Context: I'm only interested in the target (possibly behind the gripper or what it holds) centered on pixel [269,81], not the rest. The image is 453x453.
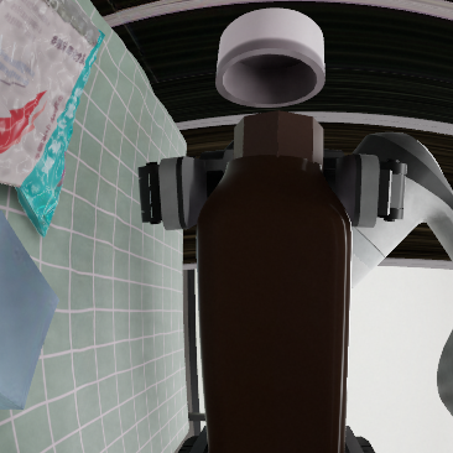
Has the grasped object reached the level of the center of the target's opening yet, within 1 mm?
No
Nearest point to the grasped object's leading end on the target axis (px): (269, 117)
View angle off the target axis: 54.4°
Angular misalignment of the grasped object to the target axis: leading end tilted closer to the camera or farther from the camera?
Closer
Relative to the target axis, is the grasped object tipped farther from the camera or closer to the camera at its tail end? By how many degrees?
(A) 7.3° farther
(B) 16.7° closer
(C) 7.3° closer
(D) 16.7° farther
A
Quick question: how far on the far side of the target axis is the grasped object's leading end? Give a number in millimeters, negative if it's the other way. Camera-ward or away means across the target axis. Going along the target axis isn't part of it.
7.2
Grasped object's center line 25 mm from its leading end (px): (277, 193)
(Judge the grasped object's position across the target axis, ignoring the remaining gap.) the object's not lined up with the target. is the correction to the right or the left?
to the left
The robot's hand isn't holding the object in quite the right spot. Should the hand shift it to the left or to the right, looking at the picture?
It should shift it to the left.
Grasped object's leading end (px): (278, 126)
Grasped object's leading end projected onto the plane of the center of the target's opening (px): (278, 91)
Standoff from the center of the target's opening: 15.6 mm
